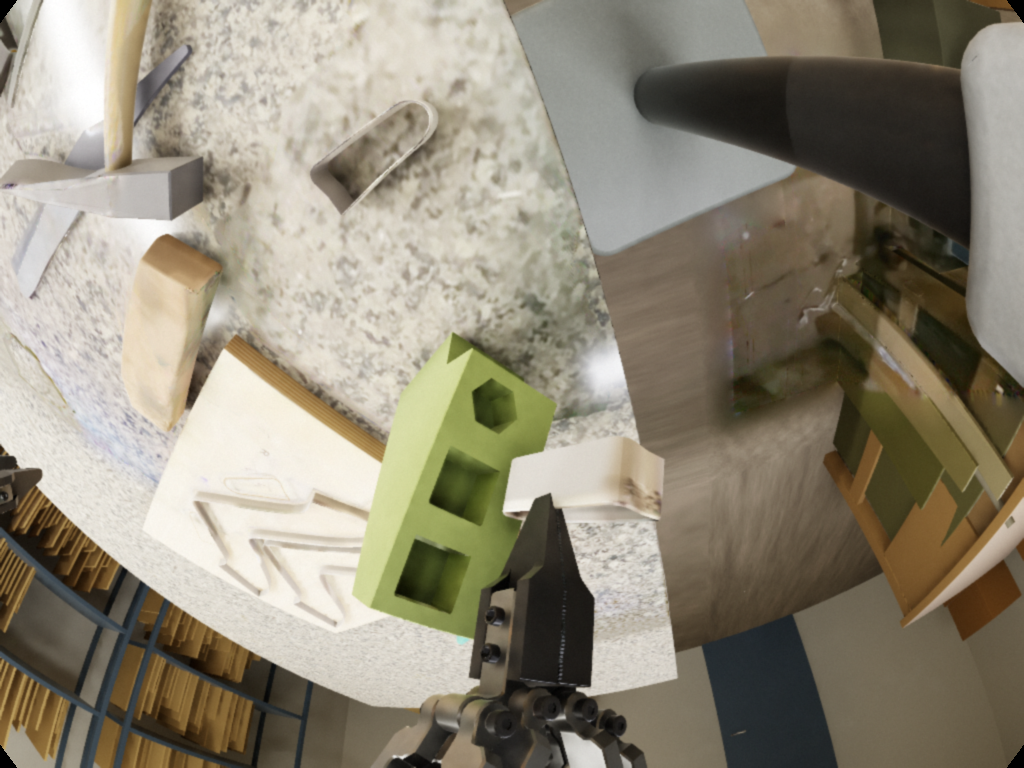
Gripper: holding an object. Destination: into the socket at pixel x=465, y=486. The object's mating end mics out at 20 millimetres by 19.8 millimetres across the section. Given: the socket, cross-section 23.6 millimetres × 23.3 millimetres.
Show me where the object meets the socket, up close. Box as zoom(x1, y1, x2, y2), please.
zoom(310, 320, 660, 670)
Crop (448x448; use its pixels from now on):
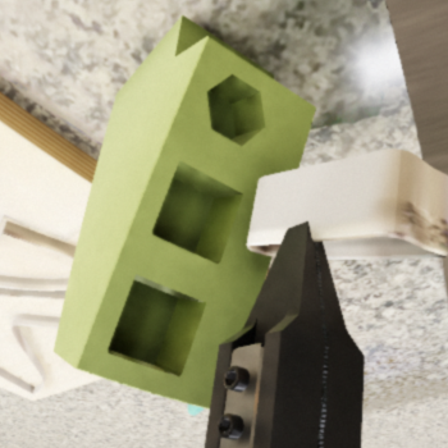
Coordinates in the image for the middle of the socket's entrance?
(199, 213)
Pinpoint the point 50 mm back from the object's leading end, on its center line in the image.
(405, 207)
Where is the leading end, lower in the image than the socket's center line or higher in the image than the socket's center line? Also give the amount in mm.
lower, 3.8 mm
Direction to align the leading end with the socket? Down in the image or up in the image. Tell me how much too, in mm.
up, 3.8 mm
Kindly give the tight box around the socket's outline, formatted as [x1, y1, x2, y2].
[151, 160, 243, 264]
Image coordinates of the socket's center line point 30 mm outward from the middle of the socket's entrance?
(257, 206)
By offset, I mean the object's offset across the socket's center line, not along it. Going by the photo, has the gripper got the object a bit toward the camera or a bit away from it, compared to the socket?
A bit away from the camera, 15.4 mm.
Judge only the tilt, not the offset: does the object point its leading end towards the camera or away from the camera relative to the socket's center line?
towards
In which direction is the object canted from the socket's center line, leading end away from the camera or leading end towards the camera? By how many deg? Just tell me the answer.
towards, 6.8°
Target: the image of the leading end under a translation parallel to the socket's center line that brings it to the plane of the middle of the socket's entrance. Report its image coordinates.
(244, 221)
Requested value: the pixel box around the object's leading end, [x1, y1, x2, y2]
[243, 183, 278, 256]
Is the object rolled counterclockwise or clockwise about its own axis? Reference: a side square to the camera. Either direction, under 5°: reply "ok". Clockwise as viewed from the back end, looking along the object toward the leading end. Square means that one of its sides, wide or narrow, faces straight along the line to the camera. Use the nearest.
clockwise
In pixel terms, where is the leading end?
(261, 220)
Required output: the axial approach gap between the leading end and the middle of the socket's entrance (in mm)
9.1 mm
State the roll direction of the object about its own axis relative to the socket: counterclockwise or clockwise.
counterclockwise
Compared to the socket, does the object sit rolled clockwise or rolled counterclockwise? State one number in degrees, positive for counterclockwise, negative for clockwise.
7.5
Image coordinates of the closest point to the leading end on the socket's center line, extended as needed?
(215, 211)
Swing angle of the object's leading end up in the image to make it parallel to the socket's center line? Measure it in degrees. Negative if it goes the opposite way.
-0.7
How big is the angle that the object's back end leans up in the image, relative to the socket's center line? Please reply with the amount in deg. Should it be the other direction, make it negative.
-0.7
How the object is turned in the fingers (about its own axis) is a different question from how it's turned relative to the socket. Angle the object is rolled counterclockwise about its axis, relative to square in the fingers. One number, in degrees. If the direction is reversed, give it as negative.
7.5
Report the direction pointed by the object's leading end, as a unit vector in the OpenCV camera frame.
[-0.66, 0.23, 0.72]
